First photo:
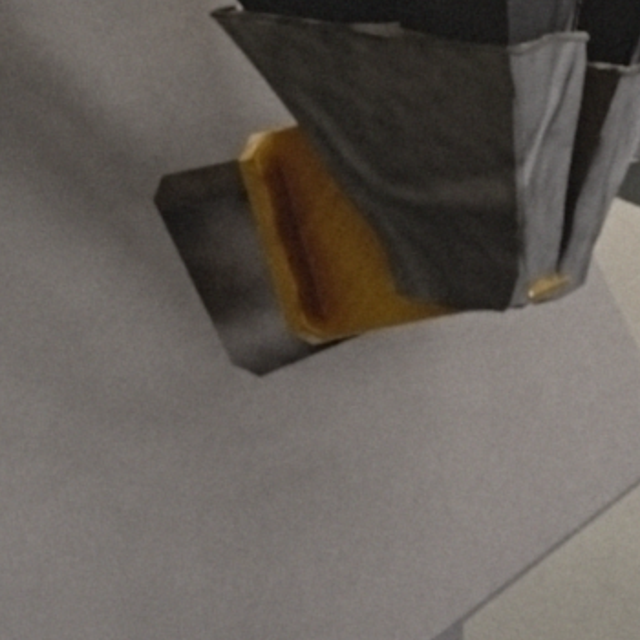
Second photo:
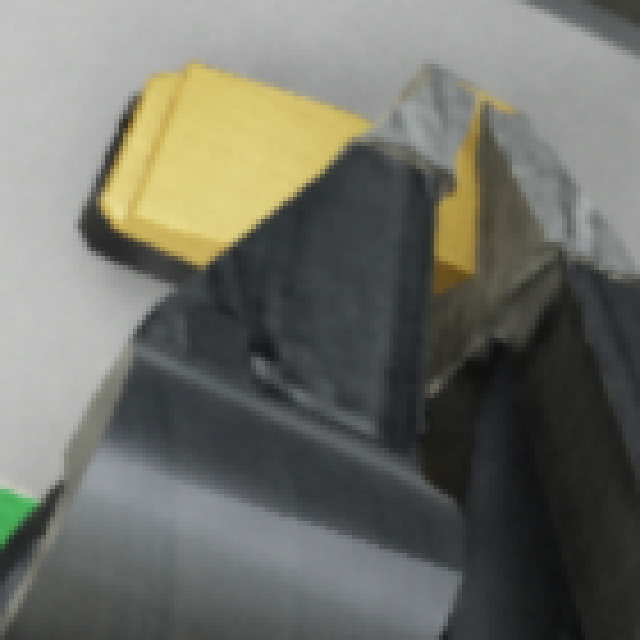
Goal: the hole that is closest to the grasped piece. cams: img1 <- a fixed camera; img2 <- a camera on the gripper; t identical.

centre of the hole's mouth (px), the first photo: (316, 243)
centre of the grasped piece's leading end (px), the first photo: (381, 210)
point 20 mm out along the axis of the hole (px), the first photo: (481, 153)
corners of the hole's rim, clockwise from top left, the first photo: (142, 179), (376, 128), (456, 295), (241, 385)
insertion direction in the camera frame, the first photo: [-0.81, 0.38, 0.44]
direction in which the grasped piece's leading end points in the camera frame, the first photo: [-0.87, 0.17, 0.47]
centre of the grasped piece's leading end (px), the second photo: (273, 209)
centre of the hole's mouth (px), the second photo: (254, 223)
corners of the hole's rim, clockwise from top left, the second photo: (138, 78), (425, 205), (368, 367), (69, 243)
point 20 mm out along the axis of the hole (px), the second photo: (305, 190)
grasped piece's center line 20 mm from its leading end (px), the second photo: (353, 134)
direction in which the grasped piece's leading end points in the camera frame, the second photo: [-0.39, 0.35, 0.85]
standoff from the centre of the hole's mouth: 8.1 mm
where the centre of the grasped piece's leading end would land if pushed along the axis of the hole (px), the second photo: (254, 222)
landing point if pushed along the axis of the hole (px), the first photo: (317, 244)
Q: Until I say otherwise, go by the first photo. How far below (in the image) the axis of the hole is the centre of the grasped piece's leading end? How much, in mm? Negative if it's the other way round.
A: +0.1
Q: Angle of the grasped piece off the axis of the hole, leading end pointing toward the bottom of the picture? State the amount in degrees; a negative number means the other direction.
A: -12
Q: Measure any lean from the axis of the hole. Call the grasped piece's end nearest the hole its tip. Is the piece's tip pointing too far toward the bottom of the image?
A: No
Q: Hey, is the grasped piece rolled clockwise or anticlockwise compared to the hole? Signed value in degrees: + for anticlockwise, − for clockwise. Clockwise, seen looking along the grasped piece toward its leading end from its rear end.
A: 0
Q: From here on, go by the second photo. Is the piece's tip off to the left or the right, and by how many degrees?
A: The left, 6°
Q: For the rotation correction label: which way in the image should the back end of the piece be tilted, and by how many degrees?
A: Left, 6°
